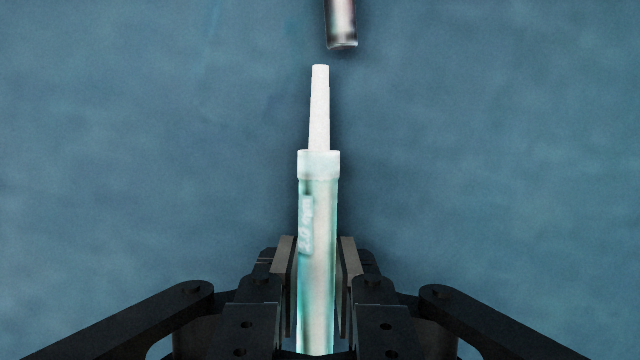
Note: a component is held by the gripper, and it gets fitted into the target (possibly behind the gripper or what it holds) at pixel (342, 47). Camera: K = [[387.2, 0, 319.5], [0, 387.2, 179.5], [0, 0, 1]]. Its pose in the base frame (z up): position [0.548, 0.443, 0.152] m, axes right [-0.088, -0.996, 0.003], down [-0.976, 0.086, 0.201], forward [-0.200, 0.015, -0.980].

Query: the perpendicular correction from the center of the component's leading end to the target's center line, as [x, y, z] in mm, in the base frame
[0.0, -8.2, 2.5]

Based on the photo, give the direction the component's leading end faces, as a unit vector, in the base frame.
[0.99, -0.11, -0.06]

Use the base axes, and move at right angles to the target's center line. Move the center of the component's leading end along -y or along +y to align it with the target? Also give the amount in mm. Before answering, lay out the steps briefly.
Move right ≈ 8.3 mm, along [0.00, -1.00, 0.04]
Move to the far side ≈ -2.2 mm, along [0.00, -0.04, -1.00]
y: 8.3 × -1.0 + -2.2 × -0.04 = -8.2 mm
=> 8.2 mm -y

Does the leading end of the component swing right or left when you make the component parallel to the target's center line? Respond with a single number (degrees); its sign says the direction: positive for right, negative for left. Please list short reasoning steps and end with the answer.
Leading end at (320, 65)
50 mm back along its center line: (317, 201)
If it were straight, that would be at (331, 198)
The difference has a component of 13.8 px left
At about 2.6 px/mm, that's 13.8 / 2.6 = 5.3 mm
Its back end leans asin(5.3 / 50) = 6° that way, so its leading end points right
=> -6

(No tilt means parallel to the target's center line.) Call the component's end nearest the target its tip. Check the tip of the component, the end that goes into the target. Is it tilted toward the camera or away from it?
Away from it

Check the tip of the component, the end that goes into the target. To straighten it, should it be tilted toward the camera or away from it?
Toward the camera

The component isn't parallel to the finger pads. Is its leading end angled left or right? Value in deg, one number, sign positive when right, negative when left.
0
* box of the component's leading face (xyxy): [312, 64, 329, 66]
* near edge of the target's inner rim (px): (342, 45)
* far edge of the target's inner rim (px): (342, 49)
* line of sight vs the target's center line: 83°
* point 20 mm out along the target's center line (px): (346, 105)
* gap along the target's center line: 5.2 mm
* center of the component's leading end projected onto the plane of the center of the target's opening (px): (319, 50)
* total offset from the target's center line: 8.6 mm
